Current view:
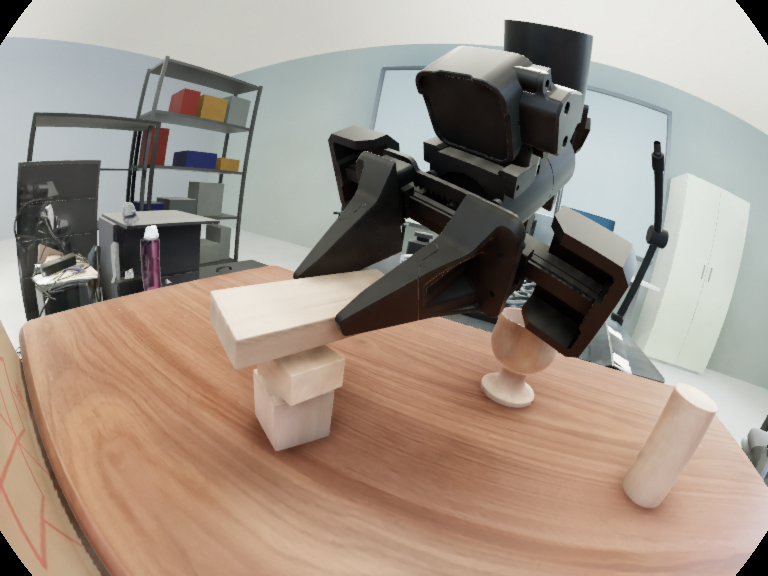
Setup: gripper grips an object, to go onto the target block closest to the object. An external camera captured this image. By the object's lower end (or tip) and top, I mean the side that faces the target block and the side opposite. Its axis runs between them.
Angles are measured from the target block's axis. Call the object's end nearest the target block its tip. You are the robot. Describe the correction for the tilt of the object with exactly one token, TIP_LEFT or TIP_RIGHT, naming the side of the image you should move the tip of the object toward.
TIP_RIGHT
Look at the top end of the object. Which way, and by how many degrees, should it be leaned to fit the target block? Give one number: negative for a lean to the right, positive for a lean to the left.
+6°
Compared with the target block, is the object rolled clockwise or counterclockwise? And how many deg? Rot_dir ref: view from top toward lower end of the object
Clockwise, 1 deg
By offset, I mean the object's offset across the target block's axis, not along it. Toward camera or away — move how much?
7.4 mm toward the camera.
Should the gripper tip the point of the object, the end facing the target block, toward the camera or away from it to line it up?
Toward the camera
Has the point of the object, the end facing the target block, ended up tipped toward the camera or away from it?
Away from it
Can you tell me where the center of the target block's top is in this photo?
(300, 350)
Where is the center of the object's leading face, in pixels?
(317, 321)
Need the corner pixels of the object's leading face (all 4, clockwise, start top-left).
(209, 320), (369, 290), (405, 320), (235, 371)
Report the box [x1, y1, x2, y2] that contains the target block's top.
[255, 331, 347, 376]
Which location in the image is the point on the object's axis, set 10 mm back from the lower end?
(322, 303)
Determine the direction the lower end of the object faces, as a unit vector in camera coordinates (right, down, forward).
[-0.31, 0.84, 0.45]
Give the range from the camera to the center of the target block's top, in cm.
13.8 cm
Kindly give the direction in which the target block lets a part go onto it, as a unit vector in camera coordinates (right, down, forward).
[-0.17, 0.95, 0.27]
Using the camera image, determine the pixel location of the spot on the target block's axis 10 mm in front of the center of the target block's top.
(301, 329)
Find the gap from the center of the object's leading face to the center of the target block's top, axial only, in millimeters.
11.4 mm
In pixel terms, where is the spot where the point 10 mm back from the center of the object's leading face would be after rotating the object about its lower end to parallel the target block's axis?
(319, 300)
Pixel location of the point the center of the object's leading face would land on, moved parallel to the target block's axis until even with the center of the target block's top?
(315, 344)
